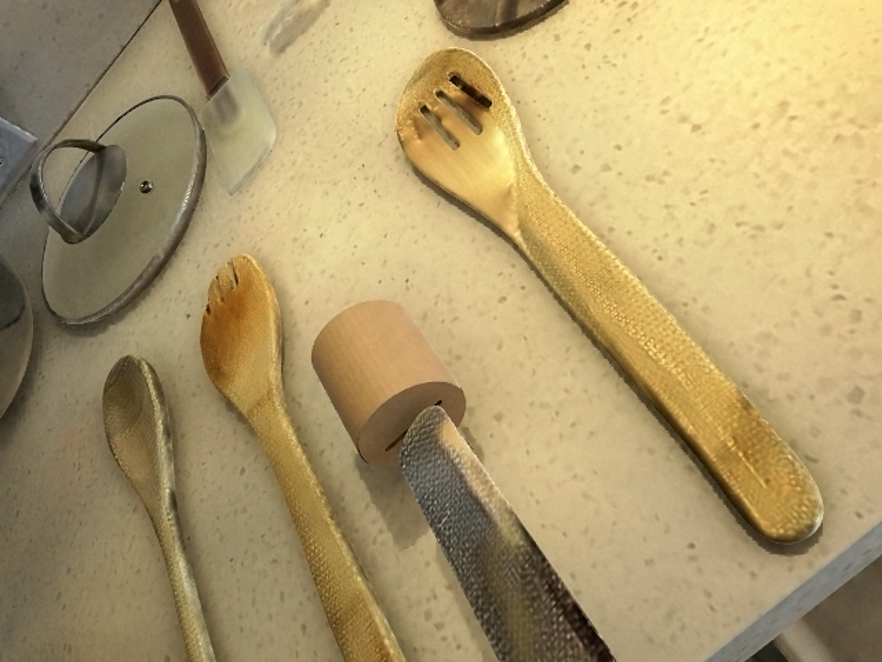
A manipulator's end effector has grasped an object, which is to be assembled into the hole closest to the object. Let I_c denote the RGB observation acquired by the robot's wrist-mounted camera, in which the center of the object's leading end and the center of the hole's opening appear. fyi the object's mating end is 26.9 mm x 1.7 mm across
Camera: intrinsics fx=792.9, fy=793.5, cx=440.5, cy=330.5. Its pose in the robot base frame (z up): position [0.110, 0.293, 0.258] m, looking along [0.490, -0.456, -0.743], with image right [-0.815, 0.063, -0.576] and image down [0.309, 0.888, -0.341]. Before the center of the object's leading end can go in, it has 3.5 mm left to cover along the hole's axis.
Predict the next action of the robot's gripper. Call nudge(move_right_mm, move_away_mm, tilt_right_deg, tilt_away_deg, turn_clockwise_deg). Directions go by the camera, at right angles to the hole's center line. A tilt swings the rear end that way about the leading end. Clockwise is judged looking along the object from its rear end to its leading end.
nudge(0.3, 5.7, 0, 19, 13)
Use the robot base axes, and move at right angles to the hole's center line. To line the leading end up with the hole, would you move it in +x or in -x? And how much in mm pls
+x, 1.7 mm
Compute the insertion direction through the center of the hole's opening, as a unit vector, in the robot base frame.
[0.49, -0.87, 0.00]
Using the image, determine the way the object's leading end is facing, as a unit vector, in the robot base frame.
[0.58, -0.76, -0.30]
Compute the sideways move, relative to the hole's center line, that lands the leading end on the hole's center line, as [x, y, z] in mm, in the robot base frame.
[1.7, 0.9, -5.4]
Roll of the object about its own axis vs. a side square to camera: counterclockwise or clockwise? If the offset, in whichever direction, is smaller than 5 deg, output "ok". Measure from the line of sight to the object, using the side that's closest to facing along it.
Counterclockwise
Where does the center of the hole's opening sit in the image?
(413, 425)
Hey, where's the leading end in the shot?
(412, 425)
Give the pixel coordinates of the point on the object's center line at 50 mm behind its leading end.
(464, 508)
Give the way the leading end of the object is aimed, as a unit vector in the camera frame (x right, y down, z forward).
[-0.34, -0.39, 0.85]
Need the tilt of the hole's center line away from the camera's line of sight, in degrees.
55 deg
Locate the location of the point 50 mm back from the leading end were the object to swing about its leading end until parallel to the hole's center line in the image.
(481, 537)
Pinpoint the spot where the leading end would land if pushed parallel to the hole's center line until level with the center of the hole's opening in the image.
(408, 418)
